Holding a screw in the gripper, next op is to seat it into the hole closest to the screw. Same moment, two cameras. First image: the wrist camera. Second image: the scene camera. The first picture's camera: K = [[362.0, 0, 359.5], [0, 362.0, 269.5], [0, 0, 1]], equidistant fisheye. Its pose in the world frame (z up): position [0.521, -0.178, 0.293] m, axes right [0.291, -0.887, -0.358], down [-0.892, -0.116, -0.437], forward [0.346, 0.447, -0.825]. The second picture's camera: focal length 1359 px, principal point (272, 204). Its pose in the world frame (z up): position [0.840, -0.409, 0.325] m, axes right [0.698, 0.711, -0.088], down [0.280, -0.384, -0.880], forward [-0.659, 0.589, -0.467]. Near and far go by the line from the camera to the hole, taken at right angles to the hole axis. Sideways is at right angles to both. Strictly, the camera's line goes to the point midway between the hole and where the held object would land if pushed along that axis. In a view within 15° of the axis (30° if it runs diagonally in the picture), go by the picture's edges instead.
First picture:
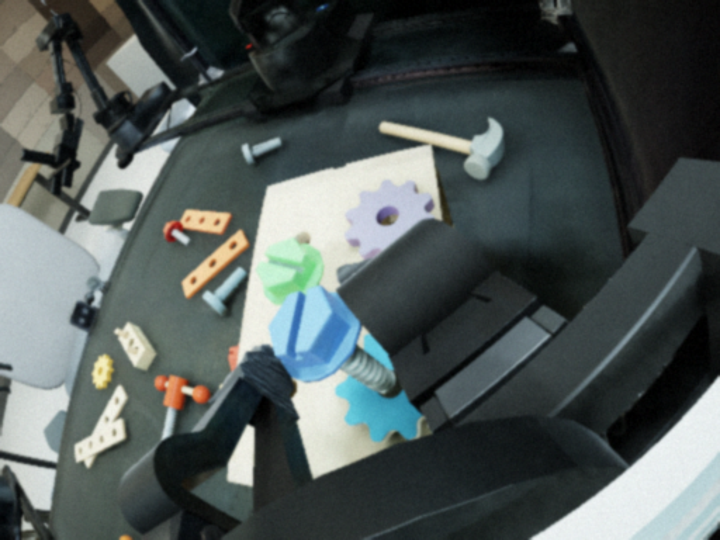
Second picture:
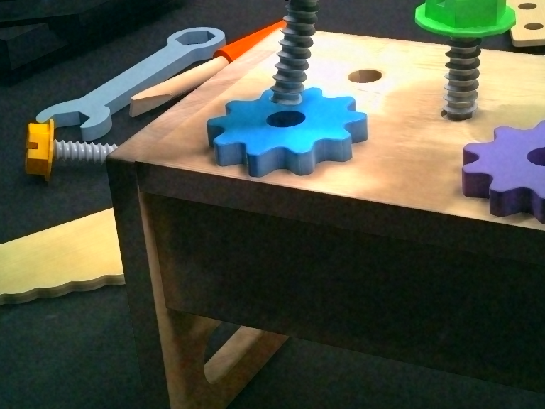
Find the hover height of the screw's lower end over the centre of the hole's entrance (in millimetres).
6 mm

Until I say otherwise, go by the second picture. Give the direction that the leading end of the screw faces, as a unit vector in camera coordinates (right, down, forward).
[-0.17, 0.90, 0.39]

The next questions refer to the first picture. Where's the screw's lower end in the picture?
(385, 381)

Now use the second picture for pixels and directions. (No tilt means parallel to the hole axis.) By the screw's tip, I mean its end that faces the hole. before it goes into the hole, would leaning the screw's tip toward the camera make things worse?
yes

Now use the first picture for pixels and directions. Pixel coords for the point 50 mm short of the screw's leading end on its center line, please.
(315, 331)

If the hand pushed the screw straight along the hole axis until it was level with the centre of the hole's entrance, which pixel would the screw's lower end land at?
(389, 383)

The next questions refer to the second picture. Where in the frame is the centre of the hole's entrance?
(285, 118)

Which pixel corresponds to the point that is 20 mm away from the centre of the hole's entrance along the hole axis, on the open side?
(280, 63)

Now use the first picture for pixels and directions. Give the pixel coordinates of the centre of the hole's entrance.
(389, 384)

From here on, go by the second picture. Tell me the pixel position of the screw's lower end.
(284, 103)

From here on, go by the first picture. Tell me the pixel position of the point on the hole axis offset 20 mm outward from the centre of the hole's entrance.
(375, 376)

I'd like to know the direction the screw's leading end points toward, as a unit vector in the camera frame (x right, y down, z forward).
[0.52, 0.56, 0.65]

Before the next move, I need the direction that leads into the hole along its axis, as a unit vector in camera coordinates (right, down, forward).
[0.36, 0.44, 0.83]

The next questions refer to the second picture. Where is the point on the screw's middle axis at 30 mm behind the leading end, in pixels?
(300, 17)

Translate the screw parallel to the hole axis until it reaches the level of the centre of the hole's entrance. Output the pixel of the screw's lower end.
(285, 118)
